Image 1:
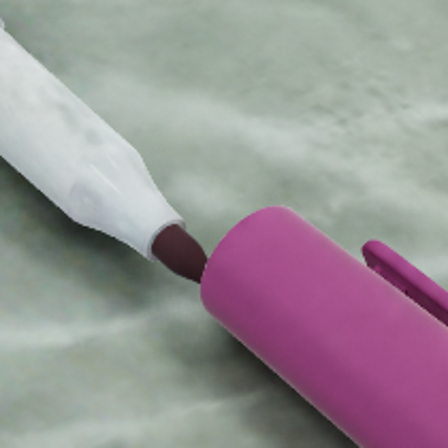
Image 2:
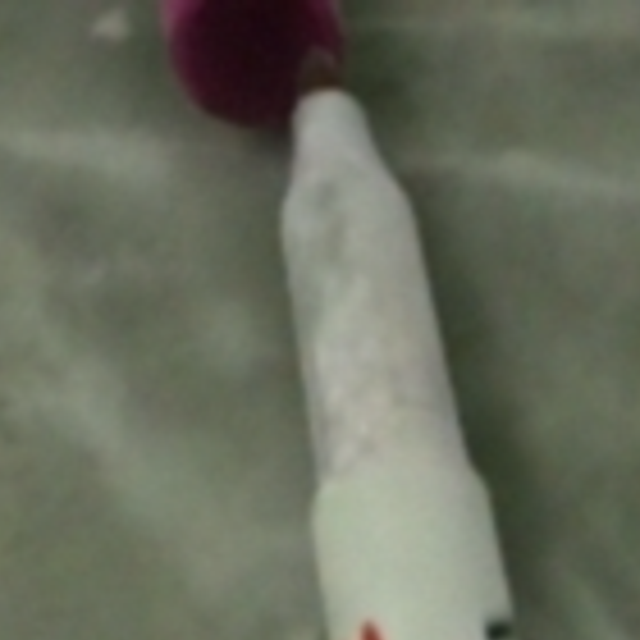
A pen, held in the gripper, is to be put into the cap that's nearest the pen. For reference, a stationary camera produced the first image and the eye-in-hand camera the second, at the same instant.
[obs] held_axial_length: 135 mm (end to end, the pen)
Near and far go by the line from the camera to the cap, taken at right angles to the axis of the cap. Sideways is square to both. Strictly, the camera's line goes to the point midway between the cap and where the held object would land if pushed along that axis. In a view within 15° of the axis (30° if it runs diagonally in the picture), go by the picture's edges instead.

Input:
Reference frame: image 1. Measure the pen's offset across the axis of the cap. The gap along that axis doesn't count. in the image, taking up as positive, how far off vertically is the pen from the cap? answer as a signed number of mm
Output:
-3.2 mm

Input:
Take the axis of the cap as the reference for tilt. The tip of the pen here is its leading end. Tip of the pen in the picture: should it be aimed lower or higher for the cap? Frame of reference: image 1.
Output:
higher

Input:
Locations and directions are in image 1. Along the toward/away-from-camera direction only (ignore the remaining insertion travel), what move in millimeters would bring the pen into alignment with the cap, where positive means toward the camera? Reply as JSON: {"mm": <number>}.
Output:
{"mm": -1.5}

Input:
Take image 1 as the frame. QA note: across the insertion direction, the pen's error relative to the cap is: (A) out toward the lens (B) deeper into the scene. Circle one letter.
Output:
A

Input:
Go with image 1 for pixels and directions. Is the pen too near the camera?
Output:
Yes
